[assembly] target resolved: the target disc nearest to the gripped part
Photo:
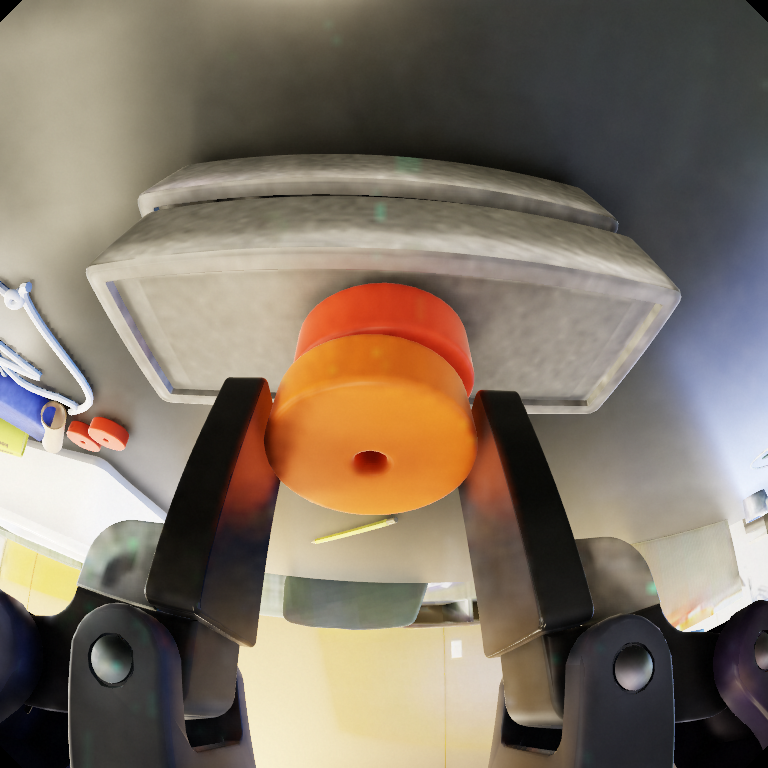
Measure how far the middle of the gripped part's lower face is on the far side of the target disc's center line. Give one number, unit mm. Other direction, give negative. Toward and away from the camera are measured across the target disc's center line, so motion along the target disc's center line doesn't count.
0.3

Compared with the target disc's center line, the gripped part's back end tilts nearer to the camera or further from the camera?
nearer

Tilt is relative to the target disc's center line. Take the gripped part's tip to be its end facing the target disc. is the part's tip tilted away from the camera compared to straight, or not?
yes
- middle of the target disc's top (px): (382, 394)
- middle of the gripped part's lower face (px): (371, 412)
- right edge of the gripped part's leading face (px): (465, 413)
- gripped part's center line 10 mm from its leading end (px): (370, 457)
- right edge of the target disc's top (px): (473, 395)
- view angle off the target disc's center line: 55°
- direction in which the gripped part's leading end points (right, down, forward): [-0.01, -0.64, 0.77]
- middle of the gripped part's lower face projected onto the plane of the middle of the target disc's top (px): (372, 394)
